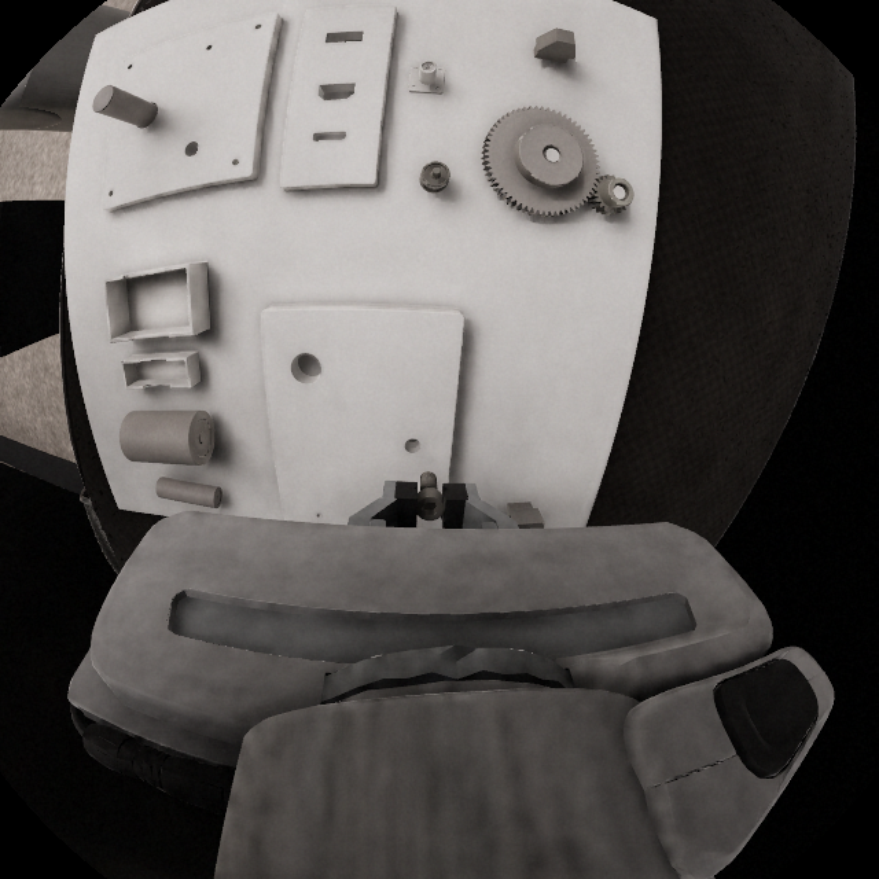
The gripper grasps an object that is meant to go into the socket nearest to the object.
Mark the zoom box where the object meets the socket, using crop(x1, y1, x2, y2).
crop(350, 400, 490, 540)
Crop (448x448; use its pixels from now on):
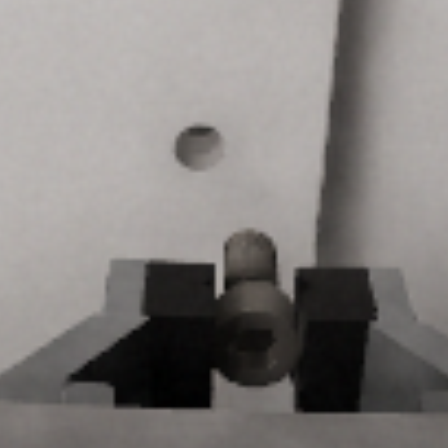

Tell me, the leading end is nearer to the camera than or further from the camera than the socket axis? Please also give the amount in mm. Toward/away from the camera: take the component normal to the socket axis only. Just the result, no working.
further, 2.4 mm

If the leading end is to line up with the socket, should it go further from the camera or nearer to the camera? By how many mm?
nearer, 2.4 mm

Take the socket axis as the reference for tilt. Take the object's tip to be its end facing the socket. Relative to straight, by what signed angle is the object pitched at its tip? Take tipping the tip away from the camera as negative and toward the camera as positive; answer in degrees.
-4.4°

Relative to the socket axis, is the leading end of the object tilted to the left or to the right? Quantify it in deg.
right, 1.2 degrees

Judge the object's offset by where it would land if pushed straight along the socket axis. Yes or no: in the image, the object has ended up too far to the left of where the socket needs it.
No

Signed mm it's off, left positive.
-7.3 mm

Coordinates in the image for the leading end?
[250, 251]

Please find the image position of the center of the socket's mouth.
[200, 148]

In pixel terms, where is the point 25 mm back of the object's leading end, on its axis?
[254, 337]

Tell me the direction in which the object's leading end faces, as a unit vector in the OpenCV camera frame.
[-0.05, -0.38, 0.92]

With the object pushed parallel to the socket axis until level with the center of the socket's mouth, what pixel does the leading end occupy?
[241, 158]
